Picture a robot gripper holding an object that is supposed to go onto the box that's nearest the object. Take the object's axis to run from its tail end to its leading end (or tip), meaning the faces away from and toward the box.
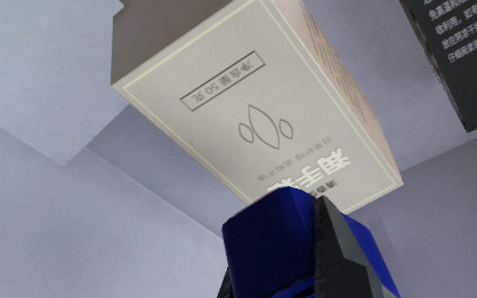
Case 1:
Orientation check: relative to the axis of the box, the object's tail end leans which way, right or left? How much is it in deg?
4° right
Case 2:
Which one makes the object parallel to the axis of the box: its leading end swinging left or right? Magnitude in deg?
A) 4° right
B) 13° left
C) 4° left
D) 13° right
A
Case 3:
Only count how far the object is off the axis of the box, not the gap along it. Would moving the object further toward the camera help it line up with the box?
No
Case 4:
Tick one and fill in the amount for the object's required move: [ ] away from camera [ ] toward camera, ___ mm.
Away from camera, 4.3 mm
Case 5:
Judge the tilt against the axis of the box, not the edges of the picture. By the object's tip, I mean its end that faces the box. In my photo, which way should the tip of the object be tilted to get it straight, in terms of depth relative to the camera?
Away from the camera
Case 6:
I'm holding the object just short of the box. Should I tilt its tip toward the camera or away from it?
Away from the camera.
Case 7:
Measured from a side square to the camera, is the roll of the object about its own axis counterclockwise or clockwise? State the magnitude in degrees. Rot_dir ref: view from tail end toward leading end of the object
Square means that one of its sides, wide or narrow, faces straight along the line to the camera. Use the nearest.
26° counterclockwise
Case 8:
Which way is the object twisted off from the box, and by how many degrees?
Counterclockwise, 7°
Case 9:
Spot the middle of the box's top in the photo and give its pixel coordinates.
[279, 143]
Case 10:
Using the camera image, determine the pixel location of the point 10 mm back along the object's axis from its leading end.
[311, 258]
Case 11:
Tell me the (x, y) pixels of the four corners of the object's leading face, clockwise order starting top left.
[212, 224], [286, 176], [374, 228], [311, 263]
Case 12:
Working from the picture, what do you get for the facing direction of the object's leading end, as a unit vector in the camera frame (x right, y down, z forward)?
[-0.28, -0.84, 0.46]
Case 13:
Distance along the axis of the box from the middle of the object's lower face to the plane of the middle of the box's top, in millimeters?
38.1 mm
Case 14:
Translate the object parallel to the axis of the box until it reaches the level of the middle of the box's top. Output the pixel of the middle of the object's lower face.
[278, 133]
